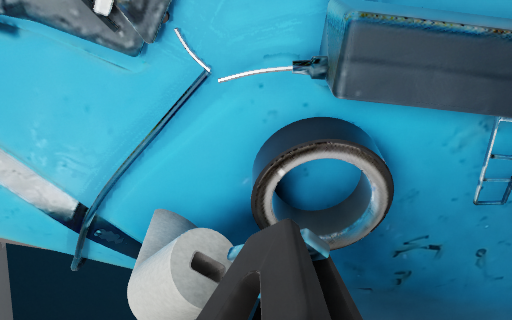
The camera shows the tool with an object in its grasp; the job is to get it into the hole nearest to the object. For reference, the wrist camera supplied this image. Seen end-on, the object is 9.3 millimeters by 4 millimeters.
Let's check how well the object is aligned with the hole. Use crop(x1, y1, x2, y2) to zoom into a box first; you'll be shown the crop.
crop(150, 110, 360, 320)
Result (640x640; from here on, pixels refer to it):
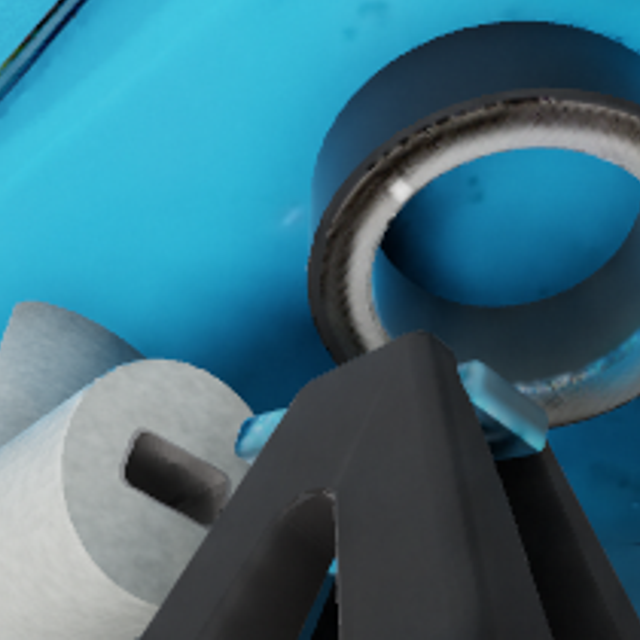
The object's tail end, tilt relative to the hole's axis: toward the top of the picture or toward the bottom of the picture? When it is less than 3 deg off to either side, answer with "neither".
down
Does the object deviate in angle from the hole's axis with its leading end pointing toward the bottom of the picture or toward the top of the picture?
up
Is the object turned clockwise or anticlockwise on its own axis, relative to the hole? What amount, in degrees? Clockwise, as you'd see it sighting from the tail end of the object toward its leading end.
1.3 deg anticlockwise
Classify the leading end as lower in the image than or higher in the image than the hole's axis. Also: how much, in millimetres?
2.5 mm lower
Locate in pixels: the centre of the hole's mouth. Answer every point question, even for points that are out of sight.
(176, 479)
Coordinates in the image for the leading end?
(270, 458)
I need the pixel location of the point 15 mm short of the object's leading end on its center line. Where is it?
(384, 434)
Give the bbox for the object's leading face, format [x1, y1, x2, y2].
[226, 415, 312, 501]
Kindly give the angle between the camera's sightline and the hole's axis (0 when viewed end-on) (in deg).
34.1
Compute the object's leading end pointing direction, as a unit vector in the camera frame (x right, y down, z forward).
[-0.66, 0.30, 0.68]
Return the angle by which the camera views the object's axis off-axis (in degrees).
40.3
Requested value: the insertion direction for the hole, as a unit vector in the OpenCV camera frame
[-0.58, 0.45, 0.68]
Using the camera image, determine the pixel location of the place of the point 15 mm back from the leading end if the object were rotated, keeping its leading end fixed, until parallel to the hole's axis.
(370, 407)
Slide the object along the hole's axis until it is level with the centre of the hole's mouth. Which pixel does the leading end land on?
(184, 503)
